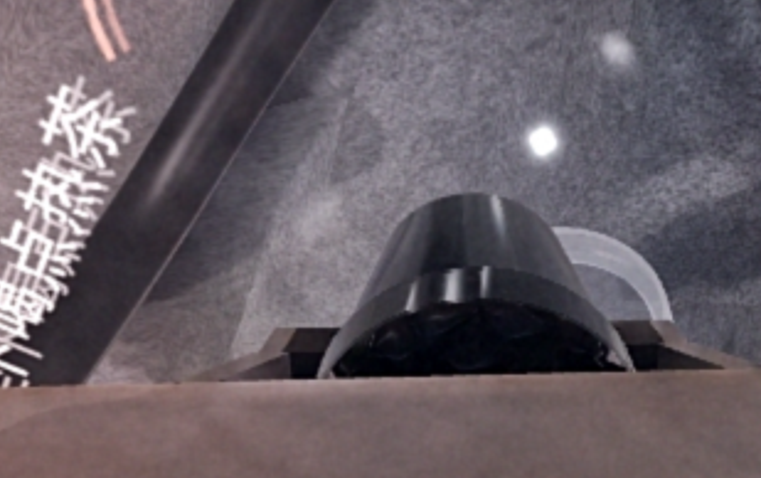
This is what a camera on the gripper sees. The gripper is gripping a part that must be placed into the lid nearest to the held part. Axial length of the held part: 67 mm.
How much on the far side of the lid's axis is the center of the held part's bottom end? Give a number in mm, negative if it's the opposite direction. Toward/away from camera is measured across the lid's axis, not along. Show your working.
Leading end at (473, 278), lid at (557, 352)
Gap along the axis ≈ 4.1 mm
Pushed straight in, it lands at (473, 271)
Its miss has a component of 87.9 px closer to the camera
Scale that way ≈ 2.98 px/mm
Offset = 87.9 / 2.98 = 29.5 mm
Answer: -29.5
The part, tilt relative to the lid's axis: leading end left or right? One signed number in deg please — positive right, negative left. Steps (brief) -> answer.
Leading end at (473, 278)
30 mm back along its center line: (475, 340)
If it were straight, that would be at (473, 342)
The difference has a component of 2.4 px right
At about 4.27 px/mm, that's 2.4 / 4.27 = 0.6 mm
Its back end leans asin(0.6 / 30) = 1° that way, so its leading end points left
Answer: -1
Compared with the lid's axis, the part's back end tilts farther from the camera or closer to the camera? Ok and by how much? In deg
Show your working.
If it were straight, the part would be seen about 30° from end-on
It's seen about 29° from end-on
Its back end leans 30 - 29 = 1° closer to the camera, so its leading end points farther from the camera
Answer: Closer, 1°
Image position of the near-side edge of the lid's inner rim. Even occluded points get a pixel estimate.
(552, 262)
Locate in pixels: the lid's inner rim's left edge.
(456, 361)
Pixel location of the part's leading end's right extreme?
(566, 269)
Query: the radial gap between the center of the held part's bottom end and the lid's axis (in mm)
36.7 mm
